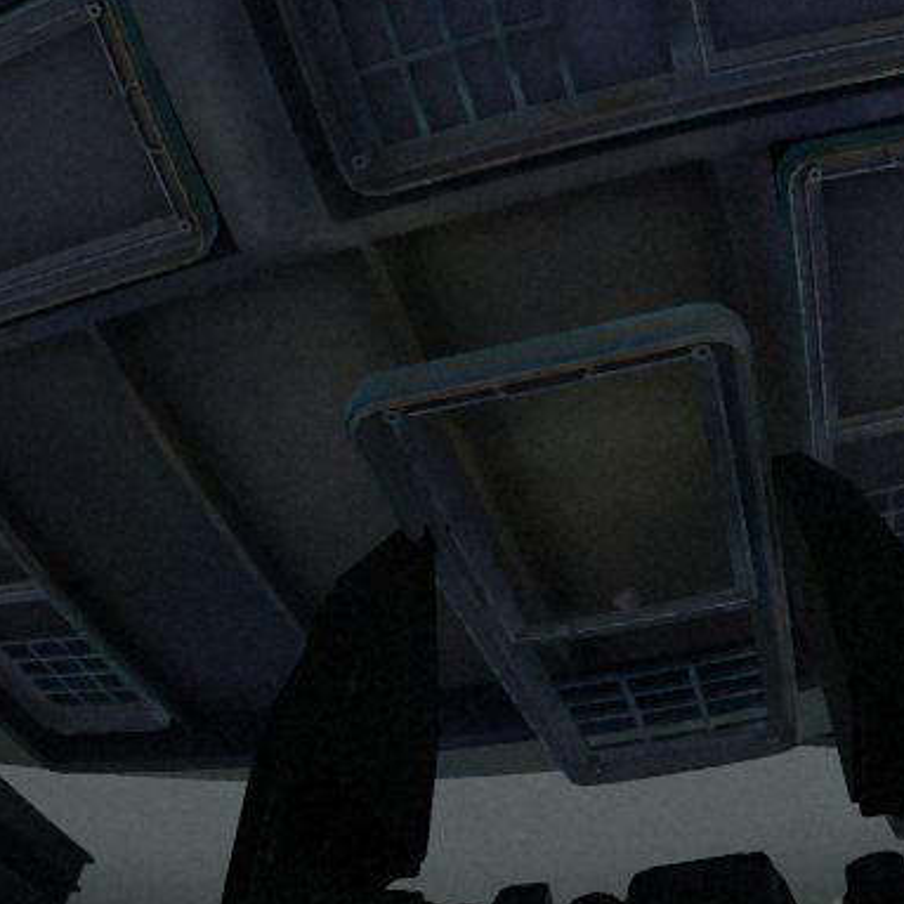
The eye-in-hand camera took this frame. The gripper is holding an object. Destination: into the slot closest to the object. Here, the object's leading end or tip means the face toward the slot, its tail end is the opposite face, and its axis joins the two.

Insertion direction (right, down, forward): [-0.05, -0.54, 0.84]
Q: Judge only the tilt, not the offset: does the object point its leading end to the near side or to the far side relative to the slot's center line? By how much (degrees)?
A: 5 degrees to the near side
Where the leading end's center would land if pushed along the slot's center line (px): (617, 483)
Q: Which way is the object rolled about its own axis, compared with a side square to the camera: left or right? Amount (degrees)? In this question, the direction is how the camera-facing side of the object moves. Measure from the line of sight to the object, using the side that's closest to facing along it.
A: 8 degrees left
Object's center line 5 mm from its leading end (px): (632, 625)
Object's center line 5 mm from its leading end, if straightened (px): (632, 623)
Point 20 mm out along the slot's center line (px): (645, 561)
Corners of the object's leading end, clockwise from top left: (342, 374), (735, 288), (796, 721), (571, 760)
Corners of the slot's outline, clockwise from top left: (371, 242), (712, 148), (808, 645), (588, 694)
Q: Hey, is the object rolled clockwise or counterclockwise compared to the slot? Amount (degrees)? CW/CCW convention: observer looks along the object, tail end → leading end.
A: 2 degrees clockwise
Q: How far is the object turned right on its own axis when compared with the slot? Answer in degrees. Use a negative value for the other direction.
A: 2
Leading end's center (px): (629, 602)
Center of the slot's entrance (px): (636, 491)
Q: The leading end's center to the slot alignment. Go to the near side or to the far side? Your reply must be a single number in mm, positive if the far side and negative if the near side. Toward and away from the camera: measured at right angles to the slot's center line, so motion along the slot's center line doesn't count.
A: 3
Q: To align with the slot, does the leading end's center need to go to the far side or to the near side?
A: Far side
